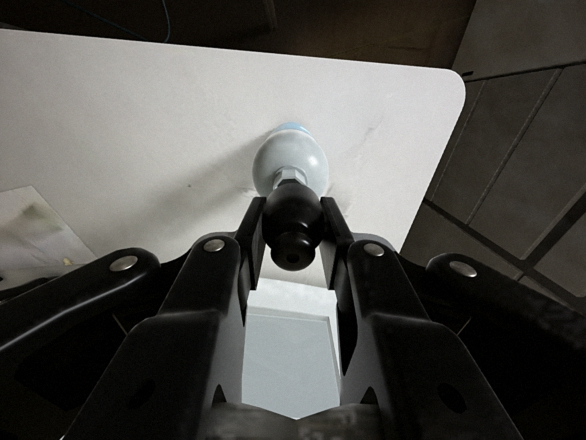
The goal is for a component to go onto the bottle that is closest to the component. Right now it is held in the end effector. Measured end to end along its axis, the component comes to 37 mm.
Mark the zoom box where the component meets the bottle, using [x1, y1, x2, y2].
[220, 150, 370, 300]
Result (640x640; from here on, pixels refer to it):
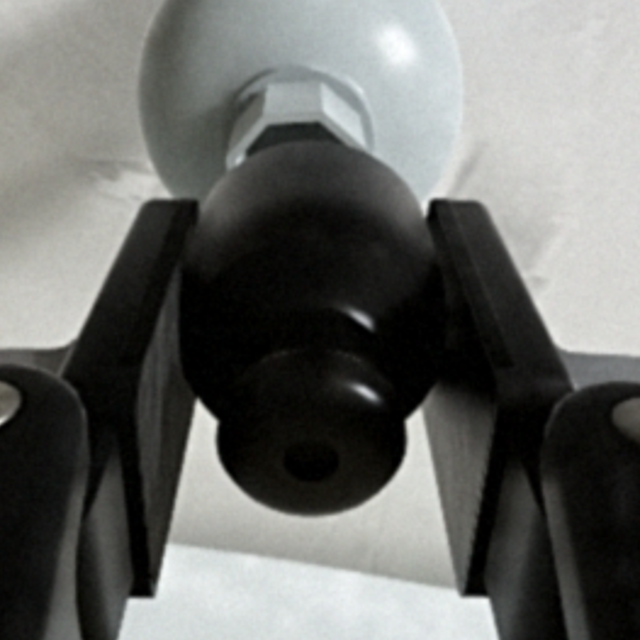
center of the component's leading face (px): (311,248)
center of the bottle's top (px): (298,180)
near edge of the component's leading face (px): (312,136)
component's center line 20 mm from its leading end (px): (311,342)
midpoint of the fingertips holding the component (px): (311,273)
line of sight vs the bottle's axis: 22°
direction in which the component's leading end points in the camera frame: [0.00, -0.51, 0.86]
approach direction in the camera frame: [-0.01, -0.51, 0.86]
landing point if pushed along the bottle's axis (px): (310,161)
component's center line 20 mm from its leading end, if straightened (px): (313,342)

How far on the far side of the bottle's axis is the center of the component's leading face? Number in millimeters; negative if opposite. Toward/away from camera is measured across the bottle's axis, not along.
-3

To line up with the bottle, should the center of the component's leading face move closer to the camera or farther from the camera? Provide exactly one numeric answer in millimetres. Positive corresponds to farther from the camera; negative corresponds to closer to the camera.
+3

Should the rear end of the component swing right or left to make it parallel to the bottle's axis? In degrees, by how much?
0°
